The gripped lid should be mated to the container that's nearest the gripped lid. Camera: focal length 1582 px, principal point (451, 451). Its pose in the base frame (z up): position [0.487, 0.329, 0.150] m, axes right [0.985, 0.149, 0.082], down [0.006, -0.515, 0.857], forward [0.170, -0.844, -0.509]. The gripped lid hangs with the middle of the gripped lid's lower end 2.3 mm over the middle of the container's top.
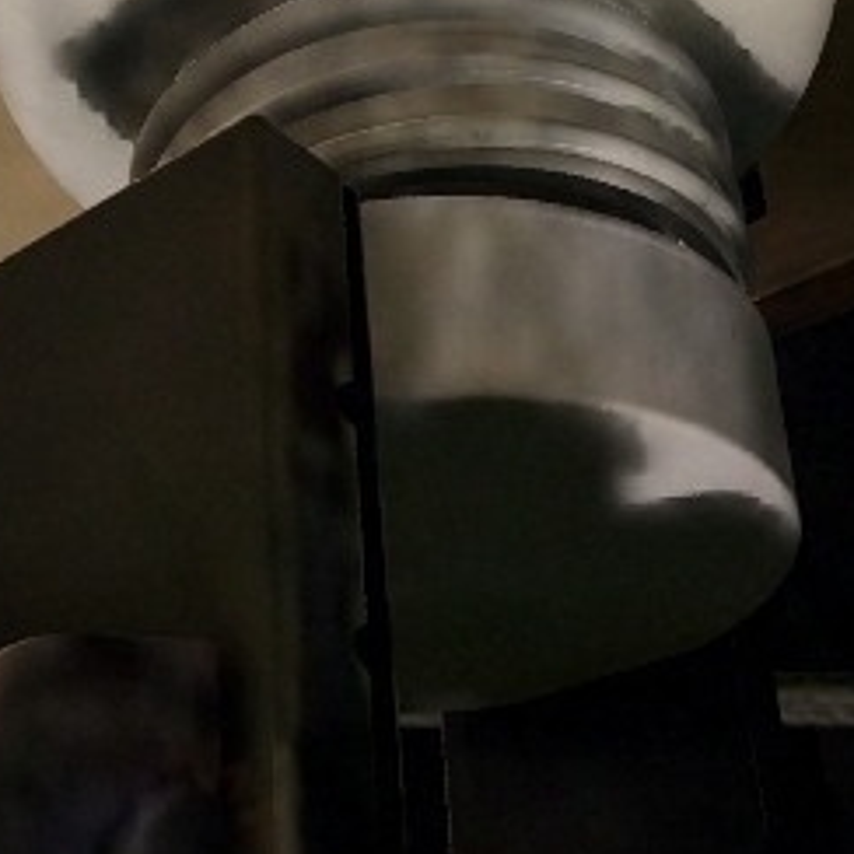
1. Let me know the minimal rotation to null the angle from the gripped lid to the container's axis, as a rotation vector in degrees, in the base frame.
[-1, 1, 0]

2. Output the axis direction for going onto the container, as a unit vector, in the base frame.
[0.00, 0.00, -1.00]

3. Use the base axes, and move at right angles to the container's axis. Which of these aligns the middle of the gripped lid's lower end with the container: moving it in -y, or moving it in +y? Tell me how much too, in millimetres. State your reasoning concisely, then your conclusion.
Move right ≈ 1.5 mm, along [0.98, 0.19, 0.00]
Move away from the camera ≈ -1.7 mm, along [0.19, -0.98, 0.00]
y: 1.5 × 0.19 + -1.7 × -0.98 = 2.0 mm
Final answer: +y, 2.0 mm

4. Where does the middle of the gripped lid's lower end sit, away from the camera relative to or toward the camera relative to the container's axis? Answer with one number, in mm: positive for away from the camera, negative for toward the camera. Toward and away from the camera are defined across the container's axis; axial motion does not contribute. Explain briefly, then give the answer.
Leading end at (426, 411), container at (448, 360)
Gap along the axis ≈ 2.3 mm
Pushed straight on, it lands at (423, 378)
Its miss has a component of 16.3 px away from the camera
Scale that way ≈ 9.49 px/mm
Offset = 16.3 / 9.49 = 1.7 mm
Final answer: 1.7

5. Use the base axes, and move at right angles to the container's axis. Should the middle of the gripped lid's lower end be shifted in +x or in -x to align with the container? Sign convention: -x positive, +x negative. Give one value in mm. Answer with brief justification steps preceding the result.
Move right ≈ 1.5 mm, along [0.98, 0.19, 0.00]
Move away from the camera ≈ -1.7 mm, along [0.19, -0.98, 0.00]
x: 1.5 × 0.98 + -1.7 × 0.19 = 1.1 mm
Final answer: -1.1

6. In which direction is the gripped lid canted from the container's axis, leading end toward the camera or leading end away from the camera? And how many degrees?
Toward, 1°

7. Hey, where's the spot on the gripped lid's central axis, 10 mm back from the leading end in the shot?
(437, 567)

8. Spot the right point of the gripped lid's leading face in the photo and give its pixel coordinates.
(769, 384)

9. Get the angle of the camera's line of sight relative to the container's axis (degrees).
56°

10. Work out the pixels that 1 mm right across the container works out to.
17.3

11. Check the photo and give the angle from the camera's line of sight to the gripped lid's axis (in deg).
59°
